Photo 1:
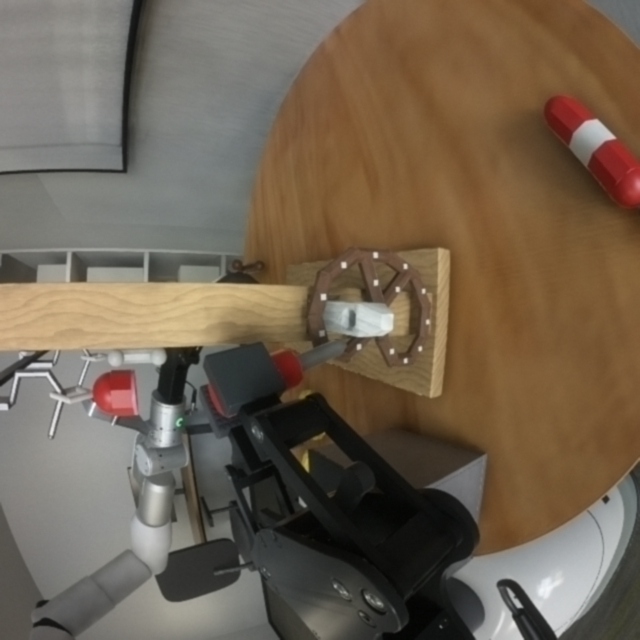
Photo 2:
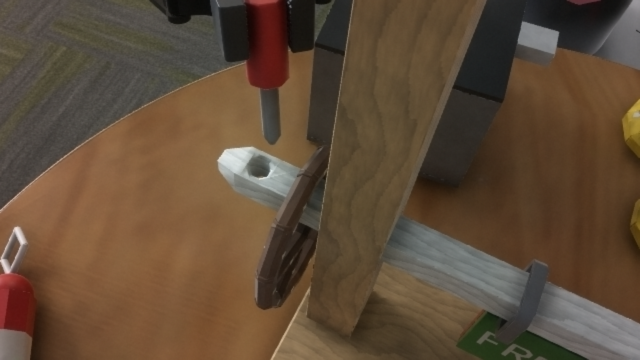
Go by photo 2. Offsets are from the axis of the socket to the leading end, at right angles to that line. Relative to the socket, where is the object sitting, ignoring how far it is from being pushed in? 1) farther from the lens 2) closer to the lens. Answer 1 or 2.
1
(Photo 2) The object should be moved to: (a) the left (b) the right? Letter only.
a
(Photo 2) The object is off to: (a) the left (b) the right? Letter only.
b
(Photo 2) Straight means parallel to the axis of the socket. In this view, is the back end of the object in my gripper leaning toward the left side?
Yes
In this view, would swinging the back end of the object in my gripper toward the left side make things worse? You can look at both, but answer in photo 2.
Yes
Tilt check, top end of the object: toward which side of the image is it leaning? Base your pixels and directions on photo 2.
Left
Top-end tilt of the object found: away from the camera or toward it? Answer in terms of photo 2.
The top end is tilted 16° away from the camera.
